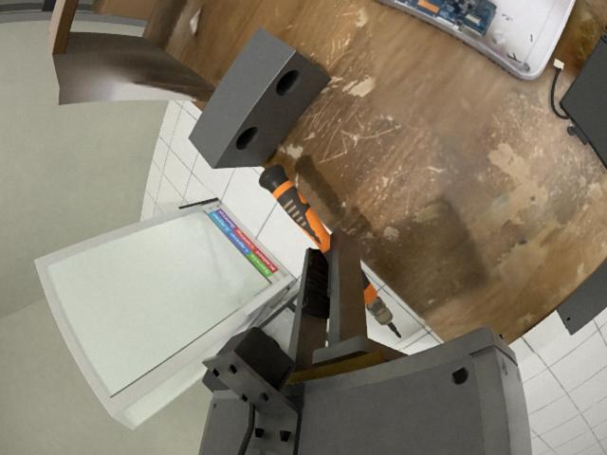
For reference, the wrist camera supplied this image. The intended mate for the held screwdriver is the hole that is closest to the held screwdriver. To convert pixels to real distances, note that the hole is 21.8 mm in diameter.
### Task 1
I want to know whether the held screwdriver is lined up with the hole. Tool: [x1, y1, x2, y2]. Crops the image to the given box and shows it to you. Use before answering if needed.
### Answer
[210, 120, 370, 280]
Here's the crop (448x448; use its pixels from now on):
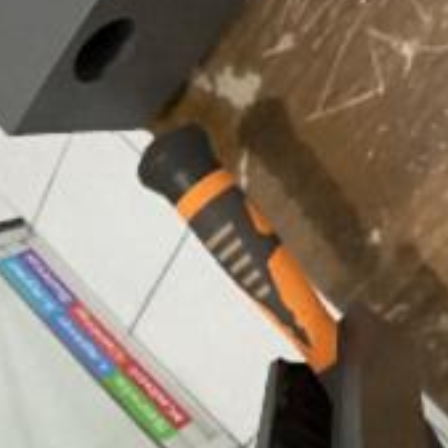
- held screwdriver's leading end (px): (158, 137)
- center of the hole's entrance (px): (107, 51)
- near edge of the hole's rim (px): (92, 34)
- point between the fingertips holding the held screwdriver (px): (341, 356)
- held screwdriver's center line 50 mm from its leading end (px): (288, 300)
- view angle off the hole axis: 59 degrees
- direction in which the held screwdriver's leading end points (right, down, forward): [-0.62, -0.78, 0.01]
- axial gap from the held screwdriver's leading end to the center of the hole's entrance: 0.030 m
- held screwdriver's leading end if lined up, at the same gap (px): (178, 127)
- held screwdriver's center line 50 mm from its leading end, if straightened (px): (297, 290)
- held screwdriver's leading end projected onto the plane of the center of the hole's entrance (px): (87, 59)

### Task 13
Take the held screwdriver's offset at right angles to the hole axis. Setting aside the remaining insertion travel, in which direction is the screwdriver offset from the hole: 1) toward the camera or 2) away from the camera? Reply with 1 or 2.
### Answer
1

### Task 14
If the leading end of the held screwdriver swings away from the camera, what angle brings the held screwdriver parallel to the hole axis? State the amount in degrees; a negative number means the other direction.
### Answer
8

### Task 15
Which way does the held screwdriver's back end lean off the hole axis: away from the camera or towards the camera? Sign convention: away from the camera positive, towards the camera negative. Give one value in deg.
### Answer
8

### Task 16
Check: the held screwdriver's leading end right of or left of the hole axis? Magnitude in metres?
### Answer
left, 0.005 m

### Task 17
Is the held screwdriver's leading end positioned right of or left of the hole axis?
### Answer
left
